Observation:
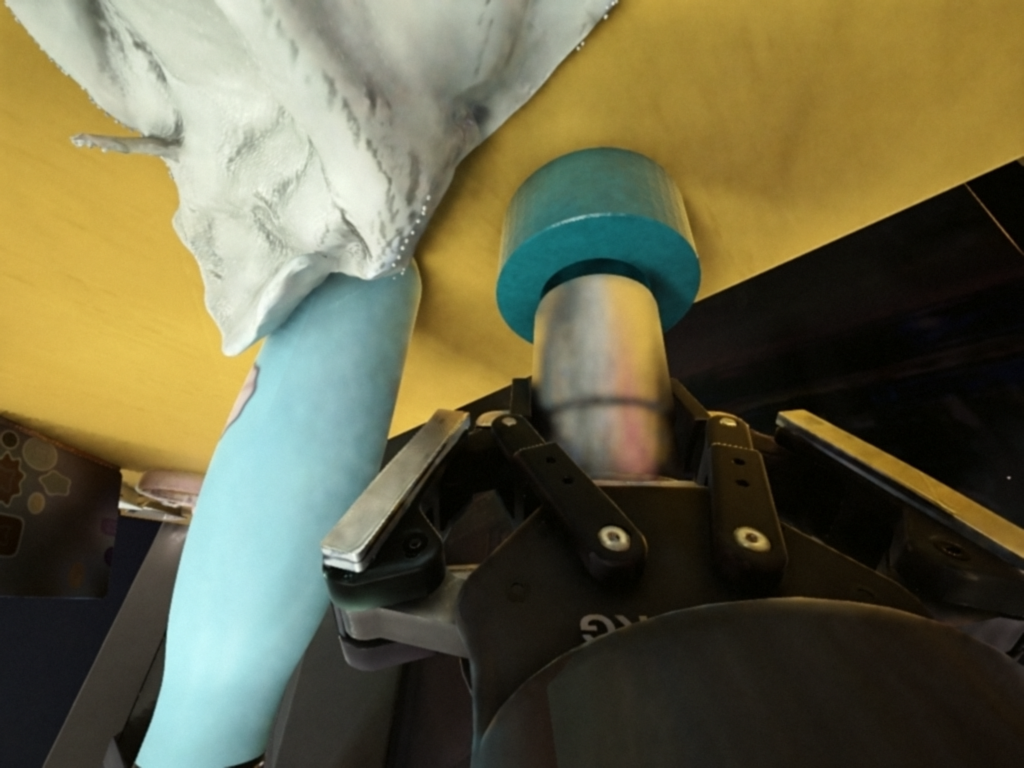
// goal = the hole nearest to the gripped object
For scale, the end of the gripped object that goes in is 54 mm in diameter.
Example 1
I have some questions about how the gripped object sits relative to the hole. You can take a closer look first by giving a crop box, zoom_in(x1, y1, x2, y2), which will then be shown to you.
zoom_in(350, 150, 780, 580)
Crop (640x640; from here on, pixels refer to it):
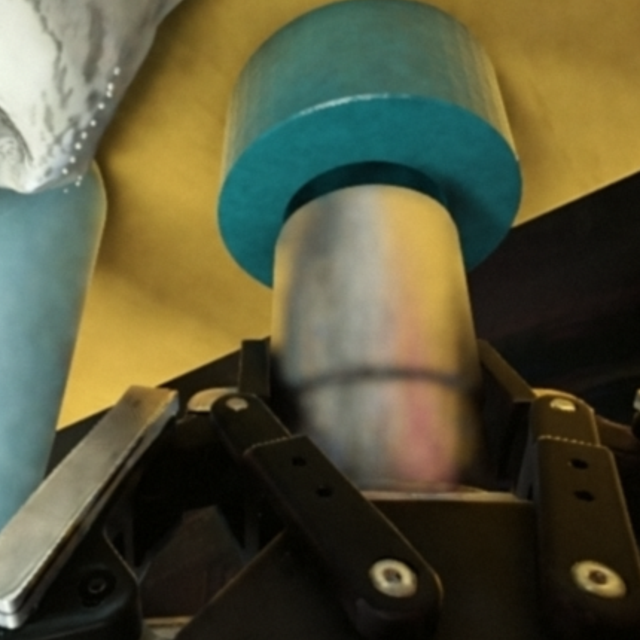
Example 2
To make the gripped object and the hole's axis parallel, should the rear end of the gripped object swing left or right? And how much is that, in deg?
1° right
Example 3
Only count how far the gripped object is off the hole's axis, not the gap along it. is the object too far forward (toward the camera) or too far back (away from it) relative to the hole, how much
too far forward, 14.0 mm
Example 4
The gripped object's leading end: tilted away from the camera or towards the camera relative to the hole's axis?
Towards
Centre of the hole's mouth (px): (362, 224)
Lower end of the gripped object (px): (363, 237)
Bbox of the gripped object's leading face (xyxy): [282, 180, 447, 281]
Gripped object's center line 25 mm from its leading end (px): (367, 308)
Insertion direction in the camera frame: [0.05, -0.86, 0.51]
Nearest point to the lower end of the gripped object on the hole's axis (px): (365, 265)
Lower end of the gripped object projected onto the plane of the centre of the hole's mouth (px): (360, 194)
